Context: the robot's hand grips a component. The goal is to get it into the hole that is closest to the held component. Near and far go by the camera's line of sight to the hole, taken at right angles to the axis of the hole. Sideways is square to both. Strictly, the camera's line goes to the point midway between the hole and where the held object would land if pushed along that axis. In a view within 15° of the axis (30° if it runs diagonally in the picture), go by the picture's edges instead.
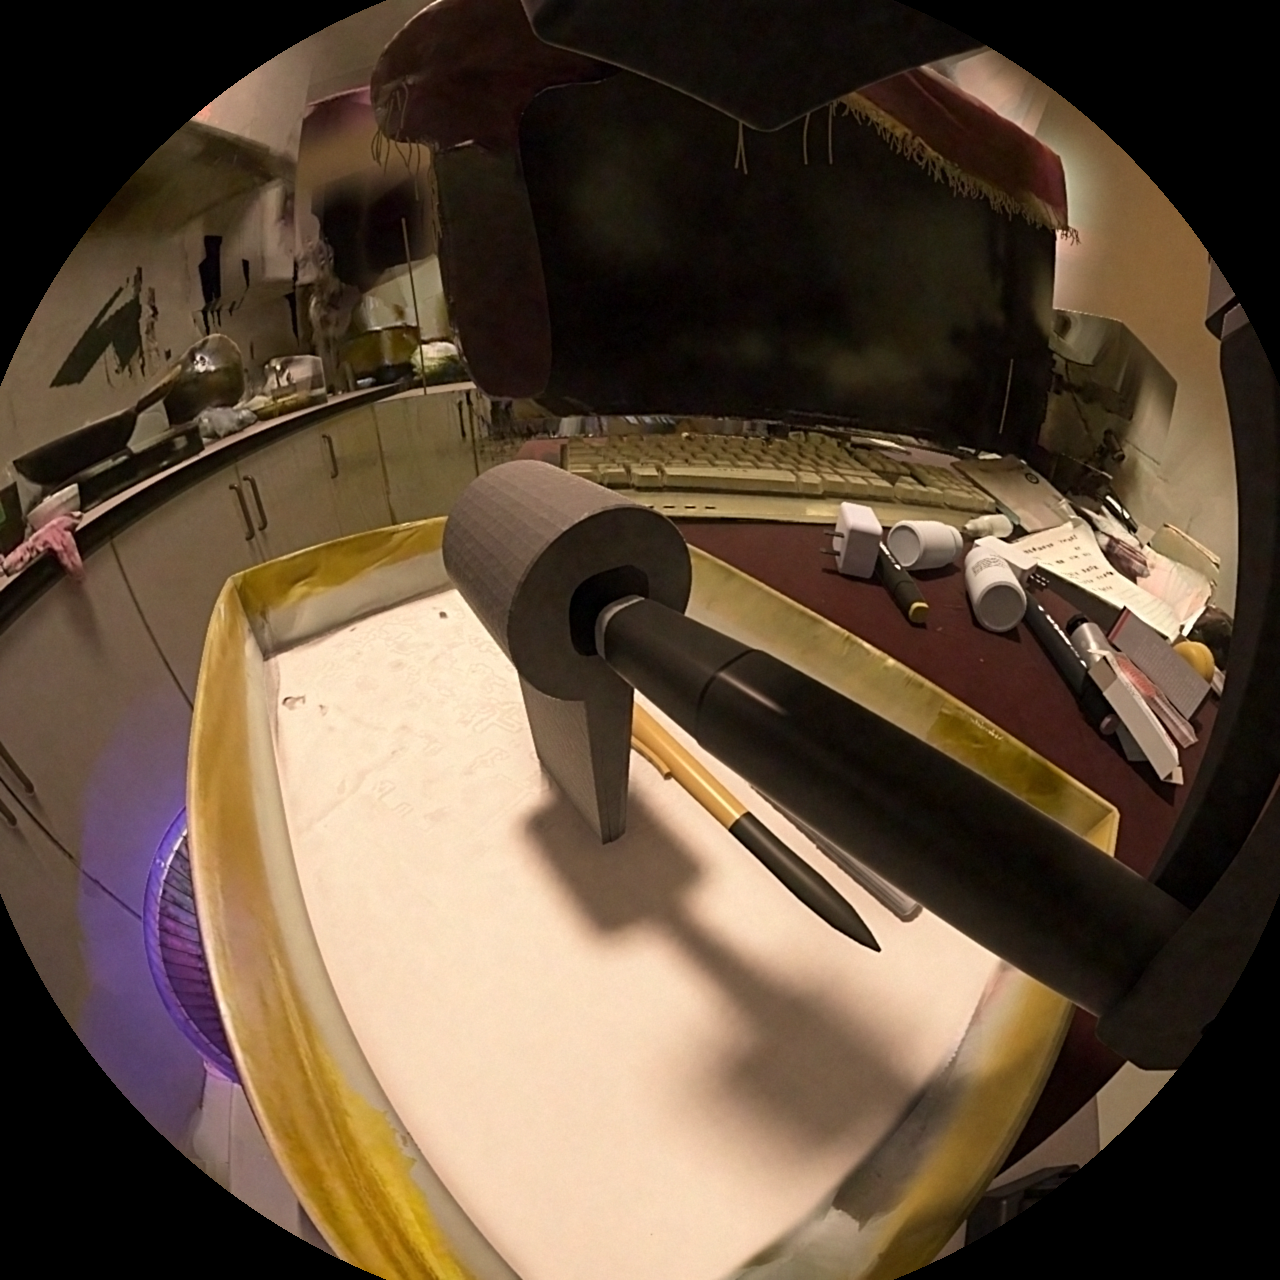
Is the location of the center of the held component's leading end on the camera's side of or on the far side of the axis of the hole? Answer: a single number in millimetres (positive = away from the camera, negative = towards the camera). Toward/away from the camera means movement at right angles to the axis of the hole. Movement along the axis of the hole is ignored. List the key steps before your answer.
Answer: Leading end at [618, 625], hole at [610, 611]
Gap along the axis ≈ 2.3 mm
Pushed straight in, it lands at [611, 619]
Its miss has a component of 5.1 px away from the camera
Scale that way ≈ 4.03 px/mm
Offset = 5.1 / 4.03 = 1.3 mm
So: 1.3
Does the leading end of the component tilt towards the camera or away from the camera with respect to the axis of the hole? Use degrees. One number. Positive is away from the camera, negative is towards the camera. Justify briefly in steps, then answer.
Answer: If it were straight, the component would be seen about 46° from end-on
It's seen about 49° from end-on
Its rear end leans 49 - 46 = 3° away from the camera, so its leading end points towards the camera
So: -3
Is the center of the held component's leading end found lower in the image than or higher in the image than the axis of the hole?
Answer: Lower
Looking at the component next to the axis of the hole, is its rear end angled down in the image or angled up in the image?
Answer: Up
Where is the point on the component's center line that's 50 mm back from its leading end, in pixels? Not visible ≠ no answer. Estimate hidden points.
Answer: [876, 791]
